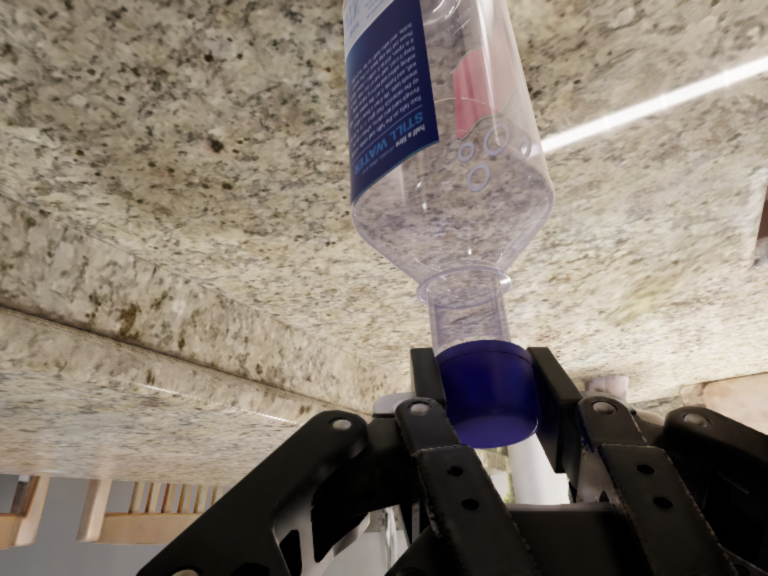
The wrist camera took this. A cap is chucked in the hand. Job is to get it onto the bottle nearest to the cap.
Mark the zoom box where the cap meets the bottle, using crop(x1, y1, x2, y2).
crop(410, 320, 560, 470)
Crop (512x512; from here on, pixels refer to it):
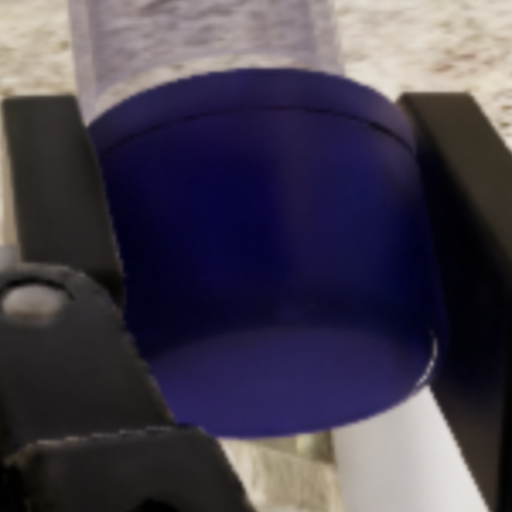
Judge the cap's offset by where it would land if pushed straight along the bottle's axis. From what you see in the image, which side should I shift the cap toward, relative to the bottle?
The left
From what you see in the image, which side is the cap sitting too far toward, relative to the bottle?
The right
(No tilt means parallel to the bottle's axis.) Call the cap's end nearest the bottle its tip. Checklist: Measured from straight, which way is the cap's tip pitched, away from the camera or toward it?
The tip is pitched 12° away from the camera.
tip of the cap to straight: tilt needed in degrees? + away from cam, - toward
-12°
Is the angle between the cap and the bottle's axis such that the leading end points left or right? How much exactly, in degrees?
0 degrees
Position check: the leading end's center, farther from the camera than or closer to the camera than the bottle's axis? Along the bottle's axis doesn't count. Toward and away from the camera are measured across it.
Closer
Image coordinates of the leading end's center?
[237, 154]
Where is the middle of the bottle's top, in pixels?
[211, 95]
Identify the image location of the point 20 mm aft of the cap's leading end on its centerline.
[267, 363]
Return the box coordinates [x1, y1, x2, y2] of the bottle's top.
[79, 48, 347, 137]
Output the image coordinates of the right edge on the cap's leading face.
[411, 134]
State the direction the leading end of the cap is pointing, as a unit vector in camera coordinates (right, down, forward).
[-0.01, -0.80, 0.60]
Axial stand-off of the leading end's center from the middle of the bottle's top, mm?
6.4 mm
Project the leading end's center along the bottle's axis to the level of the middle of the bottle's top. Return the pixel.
[228, 87]
